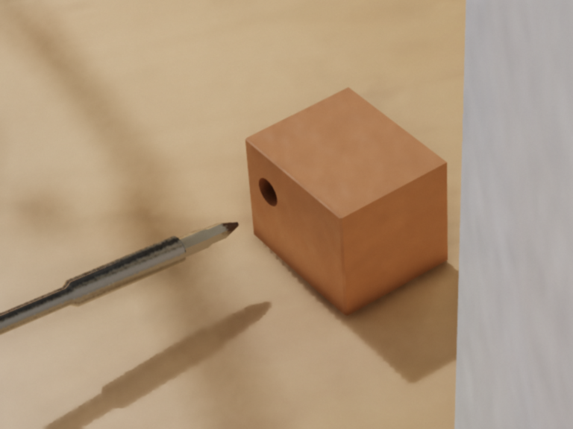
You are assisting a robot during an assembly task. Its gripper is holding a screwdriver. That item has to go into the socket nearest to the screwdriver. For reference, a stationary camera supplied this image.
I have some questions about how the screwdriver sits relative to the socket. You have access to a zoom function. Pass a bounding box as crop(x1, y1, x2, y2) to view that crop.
crop(150, 110, 340, 300)
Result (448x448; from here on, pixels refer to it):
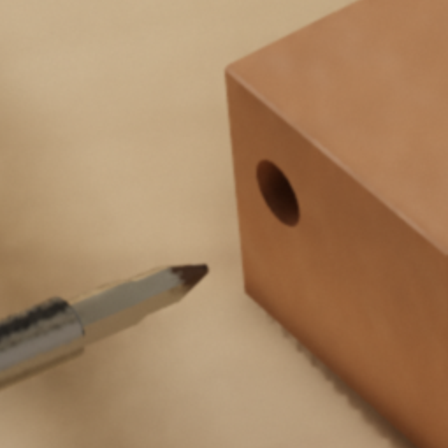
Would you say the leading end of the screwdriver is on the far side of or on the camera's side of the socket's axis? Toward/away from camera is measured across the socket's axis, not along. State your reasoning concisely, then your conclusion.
Leading end at [205, 268], socket at [277, 193]
Gap along the axis ≈ 13.4 mm
Pushed straight in, it lands at [287, 225]
Its miss has a component of 6.4 px away from the camera
Scale that way ≈ 3.06 px/mm
Offset = 6.4 / 3.06 = 2.1 mm
Final answer: far side
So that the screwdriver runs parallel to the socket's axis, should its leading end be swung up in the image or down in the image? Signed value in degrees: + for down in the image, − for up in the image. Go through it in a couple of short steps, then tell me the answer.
Leading end at [205, 268]
30 mm back along its center line: [15, 348]
If it were straight, that would be at [18, 366]
The difference has a component of 16.4 px up in the image
At about 7.68 px/mm, that's 16.4 / 7.68 = 2.1 mm
Its rear end leans asin(2.1 / 30) = 4° that way, so its leading end points down in the image
Final answer: -4
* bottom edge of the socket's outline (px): [294, 226]
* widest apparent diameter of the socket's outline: 74 px
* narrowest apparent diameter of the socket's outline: 30 px
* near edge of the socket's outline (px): [291, 186]
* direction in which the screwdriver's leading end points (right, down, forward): [0.81, -0.35, 0.47]
